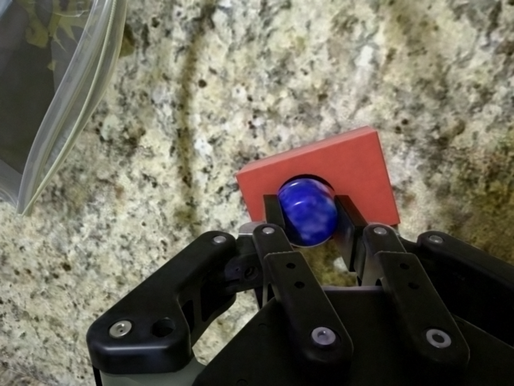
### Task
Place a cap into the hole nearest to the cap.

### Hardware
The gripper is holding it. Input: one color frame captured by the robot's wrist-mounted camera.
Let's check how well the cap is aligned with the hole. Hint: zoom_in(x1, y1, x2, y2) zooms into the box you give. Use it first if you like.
zoom_in(240, 110, 360, 230)
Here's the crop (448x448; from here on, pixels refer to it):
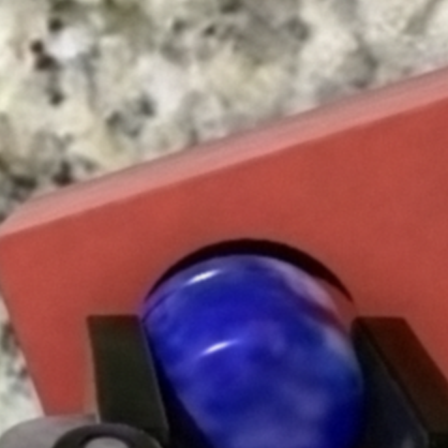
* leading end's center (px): [234, 350]
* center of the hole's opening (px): [247, 350]
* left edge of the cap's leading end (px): [125, 349]
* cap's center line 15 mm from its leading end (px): [250, 412]
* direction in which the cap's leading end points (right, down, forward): [-0.02, -0.51, 0.86]
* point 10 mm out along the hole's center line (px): [245, 372]
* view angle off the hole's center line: 18°
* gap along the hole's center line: 0.0099 m
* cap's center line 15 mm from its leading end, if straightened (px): [229, 385]
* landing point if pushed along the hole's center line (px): [237, 330]
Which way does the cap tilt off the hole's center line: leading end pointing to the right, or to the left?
left
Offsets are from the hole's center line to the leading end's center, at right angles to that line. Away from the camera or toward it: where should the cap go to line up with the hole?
Away from it
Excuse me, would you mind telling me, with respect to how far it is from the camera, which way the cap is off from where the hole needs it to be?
Too near the camera
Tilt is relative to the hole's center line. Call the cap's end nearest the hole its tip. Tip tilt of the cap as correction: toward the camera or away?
As correction, the tip should be tilted 14° away from the camera.
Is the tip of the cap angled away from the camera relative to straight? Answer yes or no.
no
